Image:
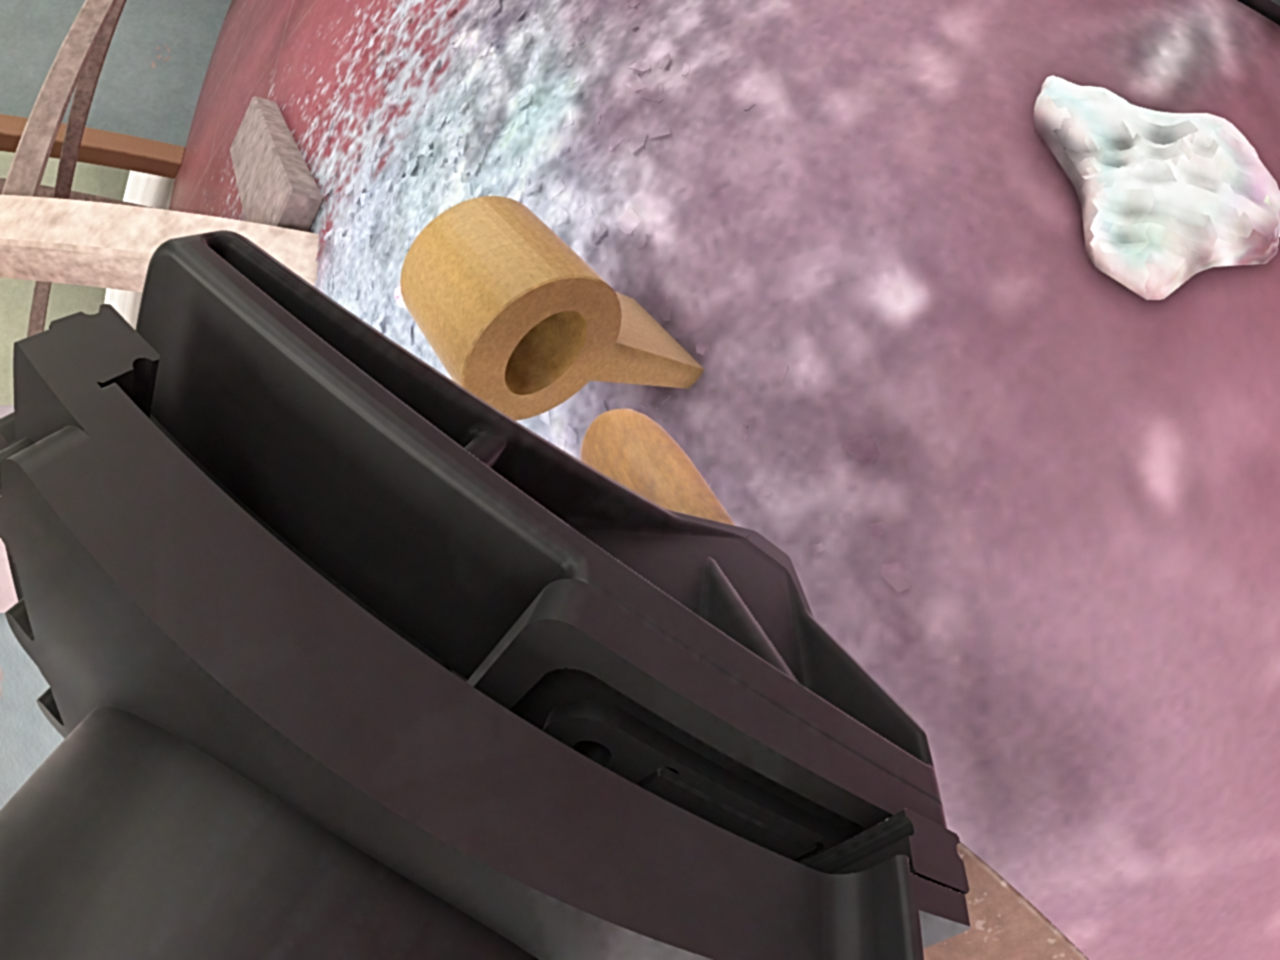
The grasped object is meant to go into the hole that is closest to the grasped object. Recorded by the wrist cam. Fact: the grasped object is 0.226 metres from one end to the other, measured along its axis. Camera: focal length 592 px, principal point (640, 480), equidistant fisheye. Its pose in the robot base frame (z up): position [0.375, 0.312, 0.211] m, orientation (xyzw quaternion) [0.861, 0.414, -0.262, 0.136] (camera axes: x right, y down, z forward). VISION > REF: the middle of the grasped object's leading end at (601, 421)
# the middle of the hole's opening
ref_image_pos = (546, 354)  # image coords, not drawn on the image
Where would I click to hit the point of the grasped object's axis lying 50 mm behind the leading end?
(690, 567)

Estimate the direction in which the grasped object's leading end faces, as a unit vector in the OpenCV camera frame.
[-0.44, -0.72, 0.54]

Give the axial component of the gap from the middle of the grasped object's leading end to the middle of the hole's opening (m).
0.027 m

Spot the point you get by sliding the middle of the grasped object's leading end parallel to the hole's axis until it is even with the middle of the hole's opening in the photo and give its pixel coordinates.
(550, 360)

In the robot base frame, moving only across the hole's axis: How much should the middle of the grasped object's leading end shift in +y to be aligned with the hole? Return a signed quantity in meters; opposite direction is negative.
0.002

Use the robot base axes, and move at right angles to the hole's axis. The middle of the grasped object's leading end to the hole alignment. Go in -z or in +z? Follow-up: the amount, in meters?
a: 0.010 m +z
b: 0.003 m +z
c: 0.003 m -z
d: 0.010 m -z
b

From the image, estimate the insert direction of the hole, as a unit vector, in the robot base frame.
[-1.00, -0.10, 0.00]

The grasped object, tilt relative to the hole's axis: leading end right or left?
right

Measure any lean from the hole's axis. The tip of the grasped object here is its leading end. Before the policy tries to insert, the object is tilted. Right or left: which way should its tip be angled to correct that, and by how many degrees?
Left, 6 degrees

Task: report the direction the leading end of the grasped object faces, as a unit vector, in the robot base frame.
[-0.97, -0.08, -0.21]

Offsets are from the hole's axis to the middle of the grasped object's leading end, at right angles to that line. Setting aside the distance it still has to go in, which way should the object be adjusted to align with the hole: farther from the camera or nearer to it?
Nearer

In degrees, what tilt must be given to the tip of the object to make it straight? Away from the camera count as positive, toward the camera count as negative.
-11°
